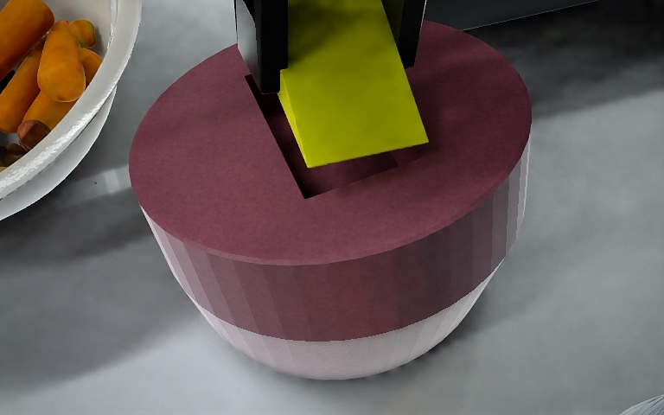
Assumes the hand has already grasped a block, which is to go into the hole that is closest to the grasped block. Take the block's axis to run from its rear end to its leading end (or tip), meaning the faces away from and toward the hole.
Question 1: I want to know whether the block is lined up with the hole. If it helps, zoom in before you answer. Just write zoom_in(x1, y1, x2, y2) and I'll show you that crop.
zoom_in(150, 0, 480, 330)
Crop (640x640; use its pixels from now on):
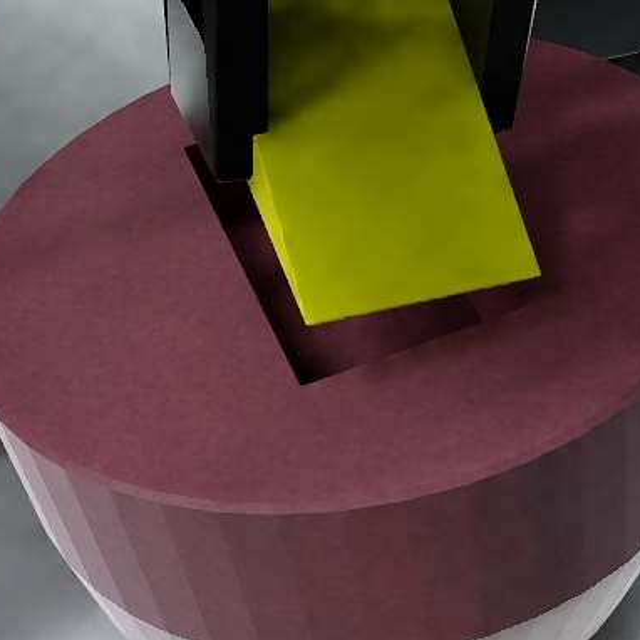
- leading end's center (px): (347,143)
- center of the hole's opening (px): (337,217)
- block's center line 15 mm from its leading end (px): (352,47)
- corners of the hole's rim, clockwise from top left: (183,146), (366,89), (531,305), (300,386)
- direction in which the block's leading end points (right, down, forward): [-0.04, 0.64, 0.77]
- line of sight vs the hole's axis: 55°
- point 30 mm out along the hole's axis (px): (300,21)
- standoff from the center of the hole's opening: 13 mm
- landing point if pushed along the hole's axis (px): (361,221)
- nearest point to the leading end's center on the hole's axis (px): (323,140)

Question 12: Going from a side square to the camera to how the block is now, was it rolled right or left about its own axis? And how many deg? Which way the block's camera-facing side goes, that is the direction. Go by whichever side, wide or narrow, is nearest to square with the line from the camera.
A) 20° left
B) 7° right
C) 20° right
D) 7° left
C

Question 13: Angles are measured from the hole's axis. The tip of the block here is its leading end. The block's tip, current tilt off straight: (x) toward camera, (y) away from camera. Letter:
y

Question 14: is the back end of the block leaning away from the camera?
no

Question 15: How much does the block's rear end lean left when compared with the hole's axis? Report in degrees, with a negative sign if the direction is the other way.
-10

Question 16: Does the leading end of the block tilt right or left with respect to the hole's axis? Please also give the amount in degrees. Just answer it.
10° left

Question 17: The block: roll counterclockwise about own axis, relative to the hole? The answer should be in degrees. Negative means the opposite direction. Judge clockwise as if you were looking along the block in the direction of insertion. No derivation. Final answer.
-2

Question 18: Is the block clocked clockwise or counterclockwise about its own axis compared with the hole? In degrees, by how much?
2° clockwise
